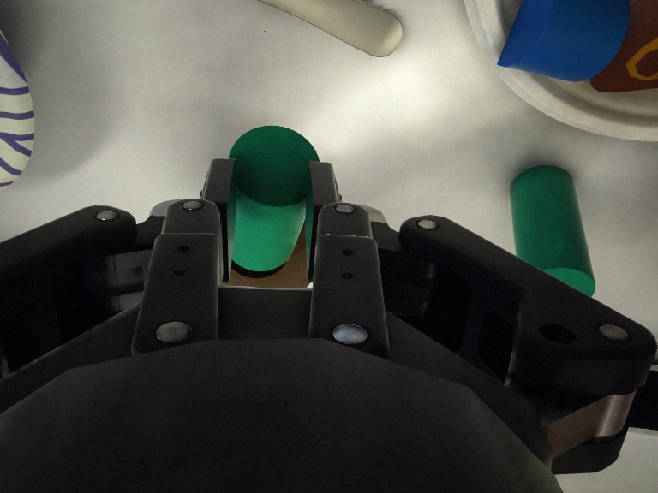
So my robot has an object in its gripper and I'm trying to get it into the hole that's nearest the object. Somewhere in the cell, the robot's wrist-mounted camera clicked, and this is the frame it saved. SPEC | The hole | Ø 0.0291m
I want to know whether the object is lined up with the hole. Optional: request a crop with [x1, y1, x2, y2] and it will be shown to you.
[170, 160, 340, 330]
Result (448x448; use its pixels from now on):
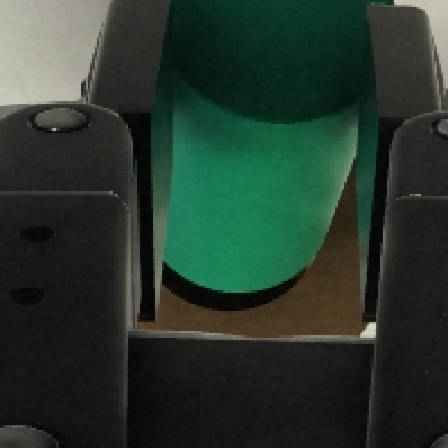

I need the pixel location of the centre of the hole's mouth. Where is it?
[229, 216]

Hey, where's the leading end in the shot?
[235, 203]

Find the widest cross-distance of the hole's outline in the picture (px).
191 px

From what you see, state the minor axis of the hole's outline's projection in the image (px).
186 px

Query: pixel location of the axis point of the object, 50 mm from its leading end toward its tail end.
[269, 46]

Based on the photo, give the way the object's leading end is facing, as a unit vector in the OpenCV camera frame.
[-0.18, 0.36, 0.91]

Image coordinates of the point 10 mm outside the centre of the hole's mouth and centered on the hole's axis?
[233, 205]

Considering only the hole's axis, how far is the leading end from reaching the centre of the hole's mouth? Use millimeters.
Can't tell exactly from nearly end-on: probably 0 to 16 mm. A look from the side would help.

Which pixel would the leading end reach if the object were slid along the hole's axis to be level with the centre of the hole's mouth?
[231, 214]

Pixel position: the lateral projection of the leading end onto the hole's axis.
[233, 205]

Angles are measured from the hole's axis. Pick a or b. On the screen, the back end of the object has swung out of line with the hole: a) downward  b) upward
b
